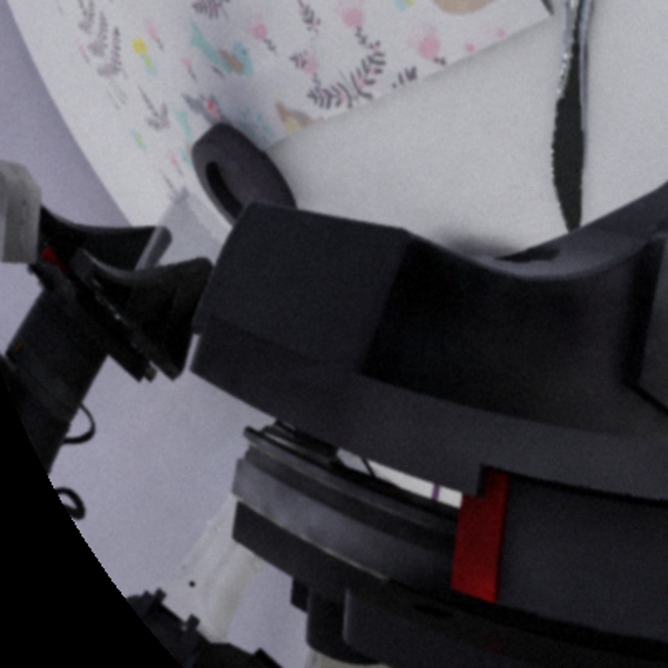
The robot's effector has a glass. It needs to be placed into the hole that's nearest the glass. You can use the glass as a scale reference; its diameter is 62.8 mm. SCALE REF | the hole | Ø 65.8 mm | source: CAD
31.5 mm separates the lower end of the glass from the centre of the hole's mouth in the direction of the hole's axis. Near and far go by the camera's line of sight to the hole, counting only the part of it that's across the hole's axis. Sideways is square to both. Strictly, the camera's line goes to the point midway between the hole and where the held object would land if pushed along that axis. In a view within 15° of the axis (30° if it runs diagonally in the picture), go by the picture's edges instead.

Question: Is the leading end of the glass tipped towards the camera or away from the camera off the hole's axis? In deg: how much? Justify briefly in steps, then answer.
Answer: If it were straight, the glass would be seen about 71° from end-on
It's seen about 78° from end-on
Its rear end leans 78 - 71 = 7° away from the camera, so its leading end points towards the camera
=> Towards, 7°

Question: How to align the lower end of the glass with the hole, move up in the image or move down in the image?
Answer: Down

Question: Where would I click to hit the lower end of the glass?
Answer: (210, 221)

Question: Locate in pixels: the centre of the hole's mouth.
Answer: (234, 198)

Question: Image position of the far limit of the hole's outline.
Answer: (224, 208)

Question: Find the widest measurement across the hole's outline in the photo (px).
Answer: 88 px

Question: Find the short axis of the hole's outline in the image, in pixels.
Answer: 30 px

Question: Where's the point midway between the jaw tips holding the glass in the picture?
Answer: (182, 239)

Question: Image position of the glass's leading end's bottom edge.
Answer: (239, 253)

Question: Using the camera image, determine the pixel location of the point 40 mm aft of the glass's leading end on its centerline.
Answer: (179, 261)

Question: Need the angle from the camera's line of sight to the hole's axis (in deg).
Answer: 68°

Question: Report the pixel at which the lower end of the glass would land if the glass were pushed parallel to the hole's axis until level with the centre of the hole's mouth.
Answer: (234, 193)
